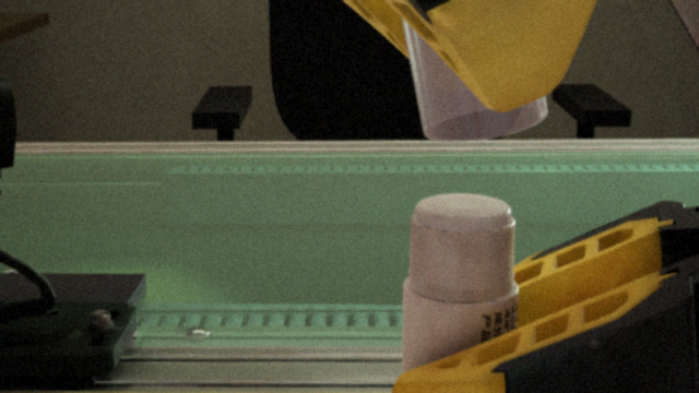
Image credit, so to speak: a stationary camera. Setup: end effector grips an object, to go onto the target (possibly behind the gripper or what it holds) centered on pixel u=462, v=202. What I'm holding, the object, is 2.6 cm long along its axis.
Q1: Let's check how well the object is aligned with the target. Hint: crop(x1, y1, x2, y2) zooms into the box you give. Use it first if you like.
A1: crop(420, 30, 640, 250)
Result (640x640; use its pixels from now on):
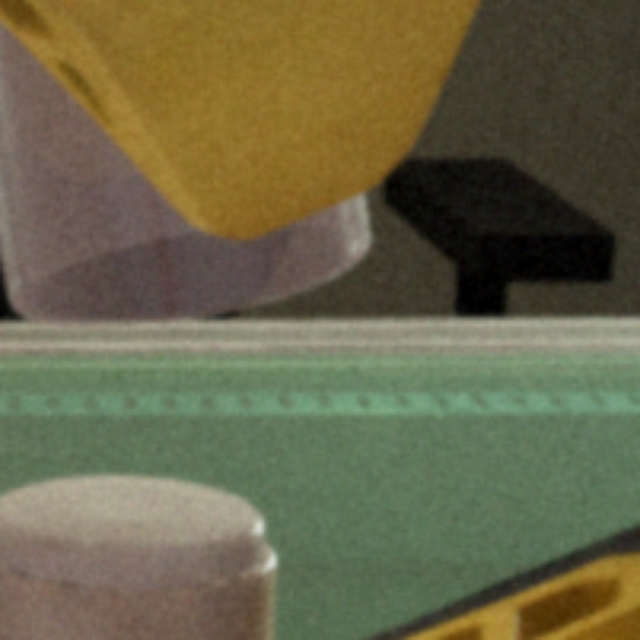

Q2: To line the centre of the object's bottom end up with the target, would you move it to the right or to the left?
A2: left

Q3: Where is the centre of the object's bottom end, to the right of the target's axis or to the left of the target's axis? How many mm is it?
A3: right, 4.3 mm

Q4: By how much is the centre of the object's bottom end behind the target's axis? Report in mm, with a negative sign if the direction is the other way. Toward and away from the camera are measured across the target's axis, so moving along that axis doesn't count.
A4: -8.3

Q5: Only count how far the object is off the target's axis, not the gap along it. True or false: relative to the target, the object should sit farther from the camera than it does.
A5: True
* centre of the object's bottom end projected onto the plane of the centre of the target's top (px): (182, 530)

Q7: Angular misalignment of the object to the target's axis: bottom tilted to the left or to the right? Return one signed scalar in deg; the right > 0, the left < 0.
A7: 10.6

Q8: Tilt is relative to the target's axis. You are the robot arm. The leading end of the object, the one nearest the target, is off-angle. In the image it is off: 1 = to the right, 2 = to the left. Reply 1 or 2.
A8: 1
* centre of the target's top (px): (123, 500)
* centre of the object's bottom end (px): (189, 274)
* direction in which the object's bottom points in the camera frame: [0.19, 0.94, 0.28]
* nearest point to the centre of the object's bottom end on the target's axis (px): (128, 252)

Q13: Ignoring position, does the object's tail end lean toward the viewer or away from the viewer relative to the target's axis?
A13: toward
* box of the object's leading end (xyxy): [9, 222, 371, 329]
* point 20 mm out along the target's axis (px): (128, 233)
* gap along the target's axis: 18.6 mm
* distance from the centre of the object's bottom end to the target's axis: 9.4 mm
